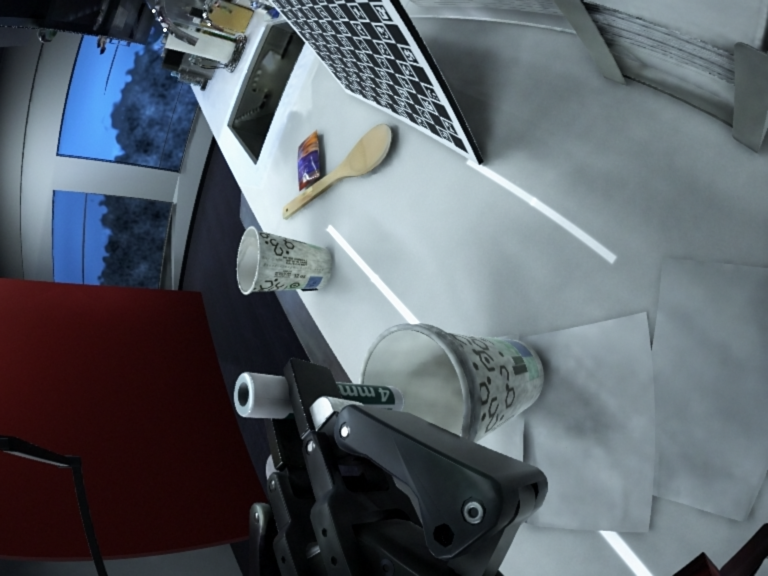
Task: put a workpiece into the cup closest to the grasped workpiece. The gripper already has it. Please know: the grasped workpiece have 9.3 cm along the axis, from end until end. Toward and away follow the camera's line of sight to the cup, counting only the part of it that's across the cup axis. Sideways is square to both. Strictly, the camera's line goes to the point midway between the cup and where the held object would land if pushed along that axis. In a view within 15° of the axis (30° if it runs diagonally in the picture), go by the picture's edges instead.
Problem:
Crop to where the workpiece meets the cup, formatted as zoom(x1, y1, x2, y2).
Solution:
zoom(270, 290, 540, 560)
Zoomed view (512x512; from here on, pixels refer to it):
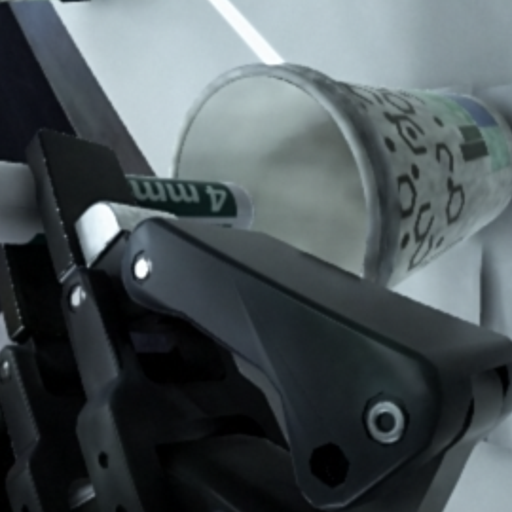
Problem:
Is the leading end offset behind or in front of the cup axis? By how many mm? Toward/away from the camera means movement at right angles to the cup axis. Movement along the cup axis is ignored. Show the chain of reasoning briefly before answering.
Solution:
Leading end at (235, 212), cup at (255, 210)
Gap along the axis ≈ 7.6 mm
Pushed straight in, it lands at (253, 208)
Its miss has a component of 1.5 px away from the viewer
Scale that way ≈ 2.25 px/mm
Offset = 1.5 / 2.25 = 0.7 mm
So: behind, 0.7 mm
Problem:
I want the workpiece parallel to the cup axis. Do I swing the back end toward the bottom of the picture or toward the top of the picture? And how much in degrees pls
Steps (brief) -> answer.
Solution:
Leading end at (235, 212)
50 mm back along its center line: (105, 208)
If it were straight, that would be at (88, 238)
The difference has a component of 26.0 px toward the top of the picture
At about 3.99 px/mm, that's 26.0 / 3.99 = 6.5 mm
Its back end leans asin(6.5 / 50) = 7° that way, so its leading end points toward the bottom of the picture
So: down, 7 deg
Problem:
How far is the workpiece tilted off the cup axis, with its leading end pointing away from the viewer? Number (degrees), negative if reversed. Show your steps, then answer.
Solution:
If it were straight, the workpiece would be seen about 49° from end-on
It's seen about 39° from end-on
Its back end leans 49 - 39 = 10° toward the viewer, so its leading end points away from the viewer
So: 10
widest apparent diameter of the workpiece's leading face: 52 px
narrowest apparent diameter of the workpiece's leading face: 41 px
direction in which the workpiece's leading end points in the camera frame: [0.65, 0.24, 0.72]
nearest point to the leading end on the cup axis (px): (237, 214)
